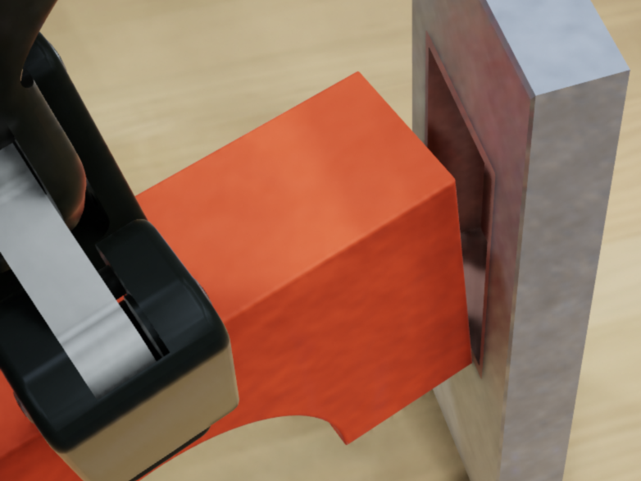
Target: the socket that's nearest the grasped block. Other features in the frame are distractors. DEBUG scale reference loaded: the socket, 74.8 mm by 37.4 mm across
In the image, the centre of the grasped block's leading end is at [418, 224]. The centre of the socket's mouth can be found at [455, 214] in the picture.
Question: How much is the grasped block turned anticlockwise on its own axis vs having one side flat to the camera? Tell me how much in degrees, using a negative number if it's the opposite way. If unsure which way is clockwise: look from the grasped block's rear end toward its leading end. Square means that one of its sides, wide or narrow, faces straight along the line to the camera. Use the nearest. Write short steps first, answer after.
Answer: Across its leading end, its midline runs from [374, 172] to [465, 279]
Square to the camera, that would run from [376, 155] to [461, 294]
So it's rolled about 31° anticlockwise
So: 31

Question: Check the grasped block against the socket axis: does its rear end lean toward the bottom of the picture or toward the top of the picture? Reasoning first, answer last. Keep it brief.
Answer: Leading end at [418, 224]
50 mm back along its center line: [225, 343]
If it were straight, that would be at [200, 288]
The difference has a component of 58.9 px toward the bottom of the picture
At about 4.67 px/mm, that's 58.9 / 4.67 = 12.6 mm
Its rear end leans asin(12.6 / 50) = 15° that way, so its leading end points toward the top of the picture
So: Down

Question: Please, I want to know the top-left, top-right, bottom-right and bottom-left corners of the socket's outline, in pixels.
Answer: [428, 45], [491, 178], [479, 366], [426, 244]

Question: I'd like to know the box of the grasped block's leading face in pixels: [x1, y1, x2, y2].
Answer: [357, 69, 473, 363]

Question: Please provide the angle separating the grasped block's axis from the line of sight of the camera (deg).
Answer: 74°

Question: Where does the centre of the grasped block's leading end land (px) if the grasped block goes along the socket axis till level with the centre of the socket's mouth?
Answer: [455, 214]
